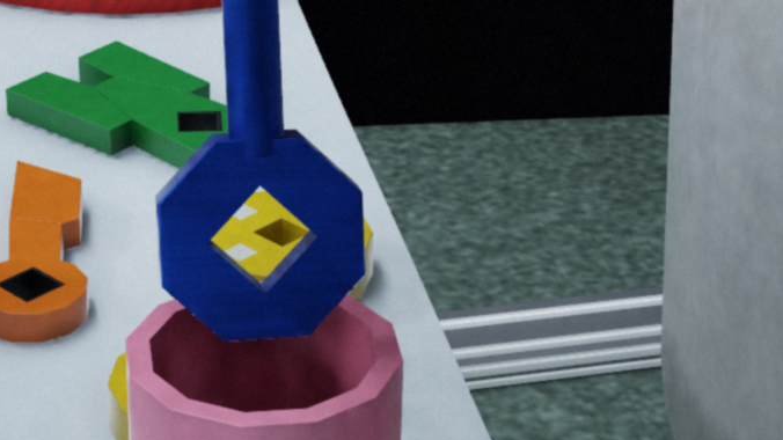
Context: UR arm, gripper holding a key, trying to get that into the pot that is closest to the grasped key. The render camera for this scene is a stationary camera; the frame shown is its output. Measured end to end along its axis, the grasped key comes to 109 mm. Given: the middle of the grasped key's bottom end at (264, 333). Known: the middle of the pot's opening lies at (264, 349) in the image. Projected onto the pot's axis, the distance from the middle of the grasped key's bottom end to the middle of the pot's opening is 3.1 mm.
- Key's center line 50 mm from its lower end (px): (251, 39)

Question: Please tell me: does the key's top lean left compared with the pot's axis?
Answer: Yes

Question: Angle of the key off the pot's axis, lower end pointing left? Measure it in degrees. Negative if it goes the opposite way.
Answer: -2
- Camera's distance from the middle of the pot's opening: 40.9 cm
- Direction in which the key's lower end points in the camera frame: [0.03, 0.98, 0.22]
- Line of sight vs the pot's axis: 58°

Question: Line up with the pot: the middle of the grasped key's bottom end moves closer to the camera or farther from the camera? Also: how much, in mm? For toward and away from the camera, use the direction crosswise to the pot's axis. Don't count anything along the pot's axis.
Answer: Closer, 0.1 mm
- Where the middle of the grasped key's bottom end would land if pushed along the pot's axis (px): (264, 349)

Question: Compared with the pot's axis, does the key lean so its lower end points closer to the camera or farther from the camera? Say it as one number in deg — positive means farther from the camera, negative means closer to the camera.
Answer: -17

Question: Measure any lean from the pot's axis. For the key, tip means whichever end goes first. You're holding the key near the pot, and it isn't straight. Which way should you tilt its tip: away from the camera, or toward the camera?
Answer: away
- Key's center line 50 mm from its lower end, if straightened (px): (263, 65)
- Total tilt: 17°
